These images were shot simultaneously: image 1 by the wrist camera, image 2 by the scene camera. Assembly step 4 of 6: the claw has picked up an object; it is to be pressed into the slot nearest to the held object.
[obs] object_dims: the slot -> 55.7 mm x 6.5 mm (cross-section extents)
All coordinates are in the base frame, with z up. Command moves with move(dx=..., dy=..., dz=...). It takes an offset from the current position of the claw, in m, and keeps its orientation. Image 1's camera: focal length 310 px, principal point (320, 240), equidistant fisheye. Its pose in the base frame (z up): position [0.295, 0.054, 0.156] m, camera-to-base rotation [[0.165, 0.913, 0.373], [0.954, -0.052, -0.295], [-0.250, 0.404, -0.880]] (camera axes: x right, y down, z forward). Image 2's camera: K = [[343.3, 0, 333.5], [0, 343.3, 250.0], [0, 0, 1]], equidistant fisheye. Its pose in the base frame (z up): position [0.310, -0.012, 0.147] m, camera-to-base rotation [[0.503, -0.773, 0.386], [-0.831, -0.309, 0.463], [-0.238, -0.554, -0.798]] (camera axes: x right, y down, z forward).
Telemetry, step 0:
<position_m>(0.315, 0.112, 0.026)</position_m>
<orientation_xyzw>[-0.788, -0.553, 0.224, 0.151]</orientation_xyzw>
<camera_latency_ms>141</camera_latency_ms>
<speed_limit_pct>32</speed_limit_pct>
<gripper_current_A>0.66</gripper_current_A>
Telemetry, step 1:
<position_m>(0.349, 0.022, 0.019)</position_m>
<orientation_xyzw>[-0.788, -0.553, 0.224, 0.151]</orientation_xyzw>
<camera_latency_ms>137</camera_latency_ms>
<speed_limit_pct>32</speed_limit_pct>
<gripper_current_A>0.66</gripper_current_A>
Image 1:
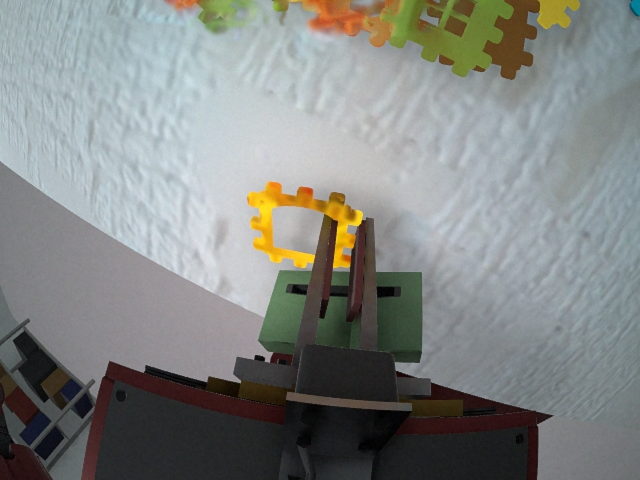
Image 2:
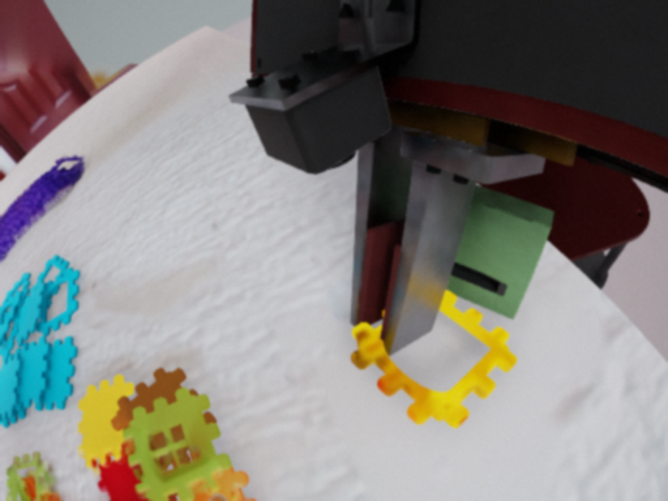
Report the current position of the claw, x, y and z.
(0.349, 0.022, 0.019)
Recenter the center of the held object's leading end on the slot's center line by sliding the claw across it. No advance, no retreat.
move(dx=0.006, dy=0.023, dz=0.010)
